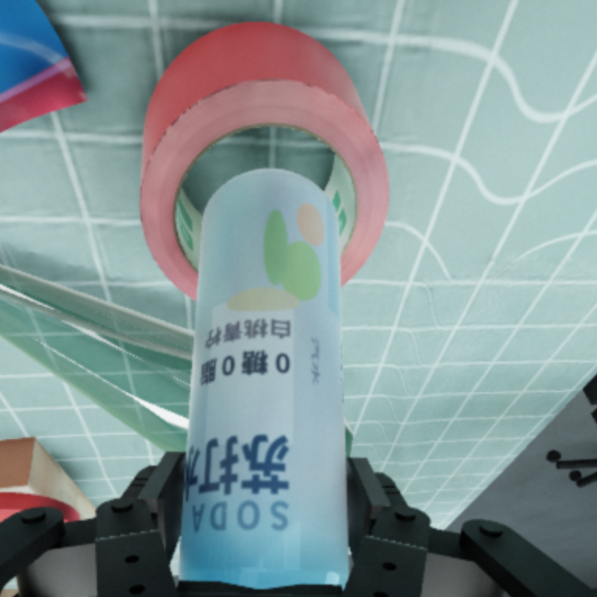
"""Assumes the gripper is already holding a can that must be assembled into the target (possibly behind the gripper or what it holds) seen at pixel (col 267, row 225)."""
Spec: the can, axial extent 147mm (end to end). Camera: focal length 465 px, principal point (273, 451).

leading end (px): (270, 214)
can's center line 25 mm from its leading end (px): (269, 270)
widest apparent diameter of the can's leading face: 115 px
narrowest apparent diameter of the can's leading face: 88 px
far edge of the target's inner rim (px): (279, 294)
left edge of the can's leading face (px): (215, 219)
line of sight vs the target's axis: 34 deg
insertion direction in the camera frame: [-0.11, -0.86, 0.50]
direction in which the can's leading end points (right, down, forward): [0.02, -0.96, 0.28]
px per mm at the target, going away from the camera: 2.2
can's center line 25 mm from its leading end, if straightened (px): (278, 256)
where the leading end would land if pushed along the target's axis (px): (268, 201)

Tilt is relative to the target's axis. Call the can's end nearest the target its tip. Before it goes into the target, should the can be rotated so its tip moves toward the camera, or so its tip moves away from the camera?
It should be rotated so its tip moves away from the camera.

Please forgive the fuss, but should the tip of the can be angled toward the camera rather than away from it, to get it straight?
No

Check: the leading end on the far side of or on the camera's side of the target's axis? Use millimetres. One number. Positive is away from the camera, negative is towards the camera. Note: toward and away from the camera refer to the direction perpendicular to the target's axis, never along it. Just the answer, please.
-10.1

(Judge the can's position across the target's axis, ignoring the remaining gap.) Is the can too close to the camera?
Yes.
